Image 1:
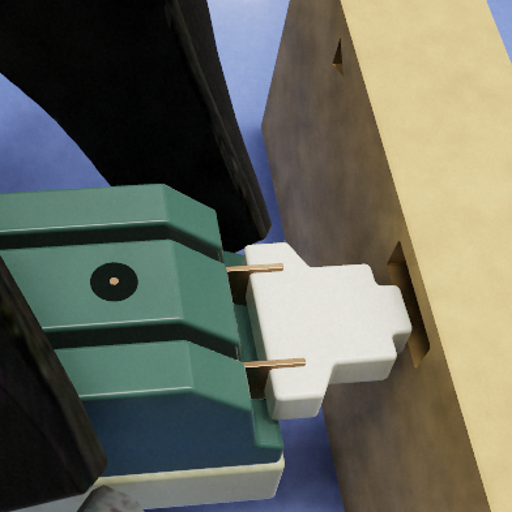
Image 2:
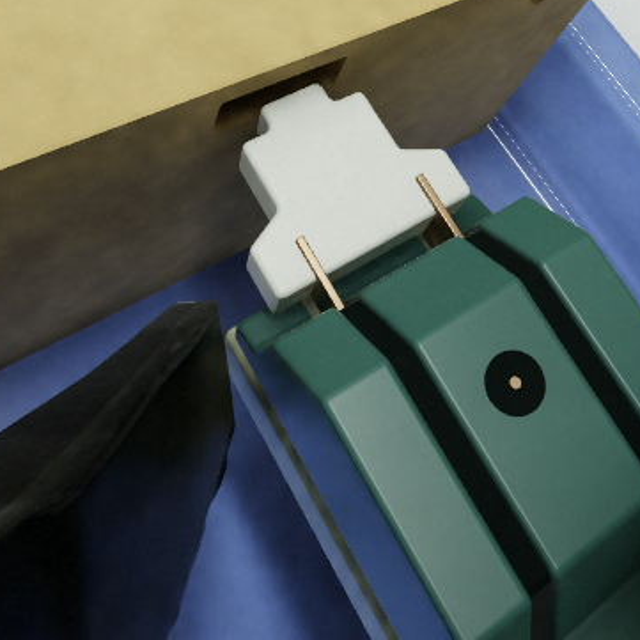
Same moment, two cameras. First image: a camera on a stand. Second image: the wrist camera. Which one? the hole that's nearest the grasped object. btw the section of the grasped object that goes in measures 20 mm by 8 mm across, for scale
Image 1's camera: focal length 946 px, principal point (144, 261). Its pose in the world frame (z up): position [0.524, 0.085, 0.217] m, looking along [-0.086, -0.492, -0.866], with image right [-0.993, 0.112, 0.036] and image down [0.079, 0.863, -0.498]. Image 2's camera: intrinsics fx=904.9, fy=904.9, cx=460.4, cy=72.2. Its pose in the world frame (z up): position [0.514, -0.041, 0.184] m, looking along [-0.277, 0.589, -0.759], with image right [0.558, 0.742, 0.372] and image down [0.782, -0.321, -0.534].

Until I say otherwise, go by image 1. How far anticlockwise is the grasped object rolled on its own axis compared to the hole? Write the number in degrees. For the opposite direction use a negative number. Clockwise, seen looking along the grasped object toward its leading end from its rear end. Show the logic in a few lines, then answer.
Across its leading end, its midline runs from (394, 296) to (408, 343)
Matched to the hole, that would run from (394, 294) to (407, 344)
So it's rolled about 7° anticlockwise
Final answer: +7

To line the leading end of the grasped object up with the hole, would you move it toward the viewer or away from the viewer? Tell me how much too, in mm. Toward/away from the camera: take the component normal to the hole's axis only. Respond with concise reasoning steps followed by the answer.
Image 1: leading end at (401, 319), hole at (407, 303)
Image 2: leading end at (286, 105), hole at (280, 94)
Let g be the gap along the axis, d the offset away from image 1's camera, and s the offset downward in image 1
s ≈ 2.6 mm
In image 1 it looks 1.3 mm out along the axis: 0.94 g + 0.34 d = 1.3
In image 2 it looks -0.1 mm across the axis (right is positive): -0.79 d + 0.61 s = -0.1
Solving: g = 0.6 mm, d = 2.1 mm
Final answer: 2.1 mm toward

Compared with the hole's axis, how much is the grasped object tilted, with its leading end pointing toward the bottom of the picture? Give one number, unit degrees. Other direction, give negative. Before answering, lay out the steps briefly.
Leading end at (401, 319)
50 mm back along its center line: (118, 339)
If it were straight, that would be at (119, 343)
The difference has a component of 4.6 px toward the top of the picture
At about 5.82 px/mm, that's 4.6 / 5.82 = 0.8 mm
Its rear end leans asin(0.8 / 50) = 1° that way, so its leading end points toward the bottom of the picture
Final answer: +1

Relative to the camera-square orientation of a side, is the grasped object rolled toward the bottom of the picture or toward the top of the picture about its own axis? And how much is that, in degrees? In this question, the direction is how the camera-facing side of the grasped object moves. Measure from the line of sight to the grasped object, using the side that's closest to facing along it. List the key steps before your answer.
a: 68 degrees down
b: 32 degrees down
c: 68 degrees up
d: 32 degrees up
Across its leading end, its midline runs from (394, 296) to (408, 343)
Square to the camera, that would run from (398, 290) to (403, 347)
So it's rolled about 32° toward the top of the picture
Final answer: d

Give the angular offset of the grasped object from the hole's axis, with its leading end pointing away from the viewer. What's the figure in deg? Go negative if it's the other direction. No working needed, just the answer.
0

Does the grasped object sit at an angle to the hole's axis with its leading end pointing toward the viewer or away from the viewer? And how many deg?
0 degrees

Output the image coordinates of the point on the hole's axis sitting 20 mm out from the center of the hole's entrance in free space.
(295, 313)

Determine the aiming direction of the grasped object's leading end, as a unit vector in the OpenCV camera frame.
[0.99, -0.06, 0.08]

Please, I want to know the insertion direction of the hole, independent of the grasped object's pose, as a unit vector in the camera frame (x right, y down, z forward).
[0.99, -0.08, 0.09]

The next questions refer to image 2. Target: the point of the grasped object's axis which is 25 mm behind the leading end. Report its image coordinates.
(373, 246)

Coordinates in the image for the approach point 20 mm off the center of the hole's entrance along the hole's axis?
(352, 207)

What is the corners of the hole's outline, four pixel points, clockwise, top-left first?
(221, 103), (348, 55), (332, 87), (210, 136)

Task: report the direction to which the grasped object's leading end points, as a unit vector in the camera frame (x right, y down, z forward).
[-0.55, -0.79, 0.29]

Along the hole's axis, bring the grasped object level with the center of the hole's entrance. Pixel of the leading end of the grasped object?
(284, 102)

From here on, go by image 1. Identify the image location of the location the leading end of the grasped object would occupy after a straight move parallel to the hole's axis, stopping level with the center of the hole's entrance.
(404, 318)
